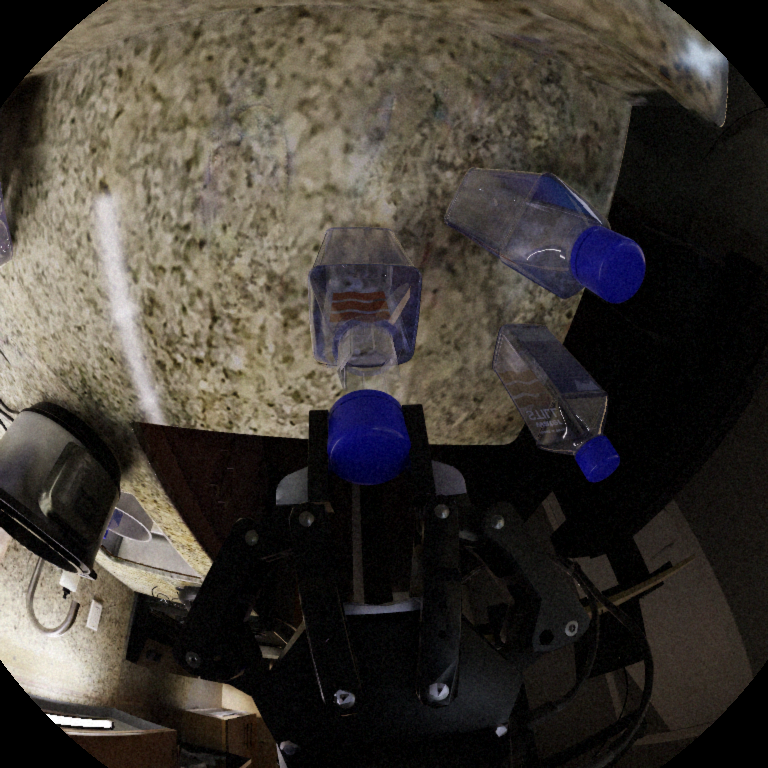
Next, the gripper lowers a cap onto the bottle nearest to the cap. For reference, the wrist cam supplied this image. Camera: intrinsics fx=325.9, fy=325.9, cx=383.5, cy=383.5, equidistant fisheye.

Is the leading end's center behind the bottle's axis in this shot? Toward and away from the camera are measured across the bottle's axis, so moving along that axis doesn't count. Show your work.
Leading end at (366, 421), bottle at (369, 374)
Gap along the axis ≈ 10.4 mm
Pushed straight on, it lands at (365, 405)
Its miss has a component of 29.9 px away from the viewer
Scale that way ≈ 1.89 px/mm
Offset = 29.9 / 1.89 = 15.8 mm
Answer: Yes
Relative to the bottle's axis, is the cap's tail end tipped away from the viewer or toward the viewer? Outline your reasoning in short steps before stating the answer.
Leading end at (366, 421)
20 mm back along its center line: (369, 456)
If it were straight, that would be at (369, 459)
The difference has a component of 3.0 px toward the viewer
At about 1.76 px/mm, that's 3.0 / 1.76 = 1.7 mm
Its tail end leans asin(1.7 / 20) = 5° that way, so its leading end points away from the viewer
Answer: Toward
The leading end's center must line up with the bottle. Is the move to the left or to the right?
Right
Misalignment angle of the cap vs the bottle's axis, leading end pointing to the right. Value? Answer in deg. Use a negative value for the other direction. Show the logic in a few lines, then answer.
Leading end at (366, 421)
20 mm back along its center line: (369, 456)
If it were straight, that would be at (369, 459)
The difference has a component of 0.7 px to the right
At about 2.76 px/mm, that's 0.7 / 2.76 = 0.3 mm
Its tail end leans asin(0.3 / 20) = 1° that way, so its leading end points to the left
Answer: -1
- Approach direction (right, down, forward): [-0.09, -0.60, 0.79]
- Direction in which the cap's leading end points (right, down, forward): [-0.10, -0.53, 0.84]
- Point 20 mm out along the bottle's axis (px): (372, 407)
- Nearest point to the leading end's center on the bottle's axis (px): (370, 390)
